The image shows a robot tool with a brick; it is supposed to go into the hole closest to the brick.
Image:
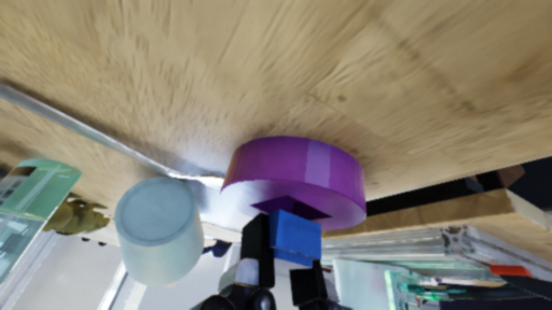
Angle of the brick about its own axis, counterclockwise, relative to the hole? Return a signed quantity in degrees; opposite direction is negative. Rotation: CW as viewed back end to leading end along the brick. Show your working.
Across its leading end, its midline runs from [263, 215] to [303, 229]
Matched to the hole, that would run from [265, 214] to [302, 229]
So it's rolled about 5° counterclockwise
Answer: 5
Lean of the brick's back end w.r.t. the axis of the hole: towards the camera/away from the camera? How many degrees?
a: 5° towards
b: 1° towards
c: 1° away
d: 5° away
a
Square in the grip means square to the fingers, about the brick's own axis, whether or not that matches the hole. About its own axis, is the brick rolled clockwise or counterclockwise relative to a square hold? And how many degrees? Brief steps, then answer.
Across its leading end, its midline runs from [263, 215] to [303, 229]
Square in the fingers, that would run from [264, 215] to [303, 229]
So it's rolled about 2° counterclockwise
Answer: 2° counterclockwise
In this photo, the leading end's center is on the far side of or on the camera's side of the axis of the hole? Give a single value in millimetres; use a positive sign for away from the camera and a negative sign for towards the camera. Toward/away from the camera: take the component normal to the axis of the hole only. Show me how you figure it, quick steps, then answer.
Leading end at [284, 222], hole at [289, 211]
Gap along the axis ≈ 4.4 mm
Pushed straight in, it lands at [285, 216]
Its miss has a component of 5.5 px away from the camera
Scale that way ≈ 0.46 px/mm
Offset = 5.5 / 0.46 = 12.0 mm
Answer: 12.0
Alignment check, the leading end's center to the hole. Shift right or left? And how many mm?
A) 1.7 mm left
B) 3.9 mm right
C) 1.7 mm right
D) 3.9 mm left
C
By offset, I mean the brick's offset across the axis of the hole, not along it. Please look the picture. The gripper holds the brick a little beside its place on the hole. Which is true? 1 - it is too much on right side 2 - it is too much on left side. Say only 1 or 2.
2
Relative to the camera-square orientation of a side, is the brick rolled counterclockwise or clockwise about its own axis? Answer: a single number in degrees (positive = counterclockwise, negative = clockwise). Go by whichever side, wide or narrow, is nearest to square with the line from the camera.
-36
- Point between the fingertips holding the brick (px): [280, 228]
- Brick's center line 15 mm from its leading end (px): [282, 248]
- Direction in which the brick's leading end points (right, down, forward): [0.12, -0.80, 0.59]
